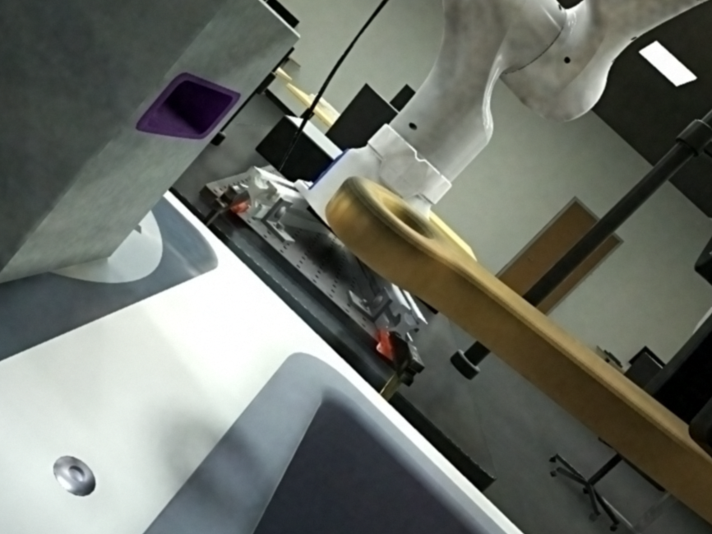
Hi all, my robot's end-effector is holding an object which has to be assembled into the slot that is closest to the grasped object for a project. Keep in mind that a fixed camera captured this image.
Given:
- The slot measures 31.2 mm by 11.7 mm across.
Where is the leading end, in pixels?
[336, 190]

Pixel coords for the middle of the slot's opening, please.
[193, 110]

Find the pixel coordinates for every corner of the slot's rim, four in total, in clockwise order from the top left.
[183, 78], [235, 97], [202, 135], [143, 126]

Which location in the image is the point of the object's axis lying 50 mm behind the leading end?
[530, 348]

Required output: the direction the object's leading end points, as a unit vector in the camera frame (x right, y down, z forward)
[-0.77, -0.63, 0.06]

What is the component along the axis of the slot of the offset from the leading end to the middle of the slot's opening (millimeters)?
32.7 mm

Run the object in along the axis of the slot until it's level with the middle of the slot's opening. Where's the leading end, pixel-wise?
[222, 81]

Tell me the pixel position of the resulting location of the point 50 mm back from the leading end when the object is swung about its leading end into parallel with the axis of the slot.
[518, 363]

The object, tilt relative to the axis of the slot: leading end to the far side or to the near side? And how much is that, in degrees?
Near side, 0.7 degrees

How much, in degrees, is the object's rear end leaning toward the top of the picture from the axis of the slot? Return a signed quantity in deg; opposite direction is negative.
4.7

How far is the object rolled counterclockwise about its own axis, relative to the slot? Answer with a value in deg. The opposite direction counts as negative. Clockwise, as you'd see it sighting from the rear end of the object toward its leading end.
5.8

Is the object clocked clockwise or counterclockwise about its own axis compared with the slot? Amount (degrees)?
Counterclockwise, 5.8 degrees
